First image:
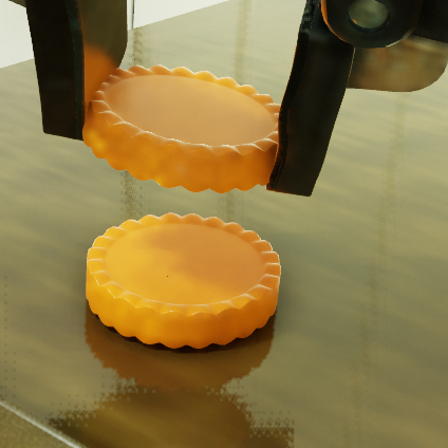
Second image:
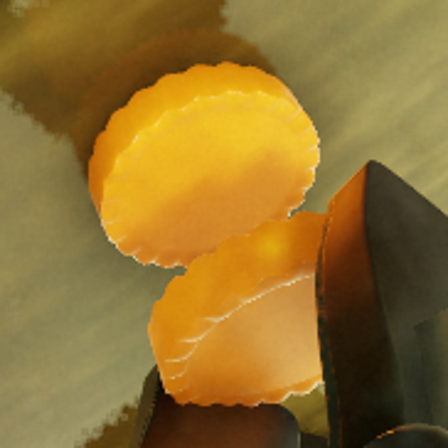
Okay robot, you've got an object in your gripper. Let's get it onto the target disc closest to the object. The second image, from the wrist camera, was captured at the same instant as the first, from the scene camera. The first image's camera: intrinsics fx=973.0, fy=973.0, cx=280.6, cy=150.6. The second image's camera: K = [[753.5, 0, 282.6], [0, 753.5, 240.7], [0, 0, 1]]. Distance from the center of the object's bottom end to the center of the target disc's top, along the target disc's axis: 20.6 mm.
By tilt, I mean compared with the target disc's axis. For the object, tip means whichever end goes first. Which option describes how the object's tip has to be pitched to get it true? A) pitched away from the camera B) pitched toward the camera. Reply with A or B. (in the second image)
A
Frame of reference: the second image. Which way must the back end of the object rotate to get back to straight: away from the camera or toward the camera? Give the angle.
Toward the camera, 4°
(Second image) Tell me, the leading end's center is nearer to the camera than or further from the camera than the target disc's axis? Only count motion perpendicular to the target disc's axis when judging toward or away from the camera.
Nearer
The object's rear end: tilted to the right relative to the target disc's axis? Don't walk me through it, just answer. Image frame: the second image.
No
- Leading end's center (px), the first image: (184, 144)
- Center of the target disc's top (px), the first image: (185, 257)
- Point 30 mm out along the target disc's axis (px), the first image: (197, 87)
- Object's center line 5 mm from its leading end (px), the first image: (189, 115)
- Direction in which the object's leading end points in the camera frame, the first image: [-0.21, 0.89, 0.40]
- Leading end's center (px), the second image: (277, 294)
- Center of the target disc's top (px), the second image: (216, 189)
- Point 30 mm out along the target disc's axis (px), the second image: (310, 364)
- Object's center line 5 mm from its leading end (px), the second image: (292, 329)
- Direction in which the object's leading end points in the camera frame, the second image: [-0.35, -0.77, 0.53]
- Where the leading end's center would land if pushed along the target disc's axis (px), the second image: (216, 181)
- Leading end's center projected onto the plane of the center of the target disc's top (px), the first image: (176, 259)
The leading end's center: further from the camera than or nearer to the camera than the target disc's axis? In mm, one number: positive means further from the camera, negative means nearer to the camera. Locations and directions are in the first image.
-0.7
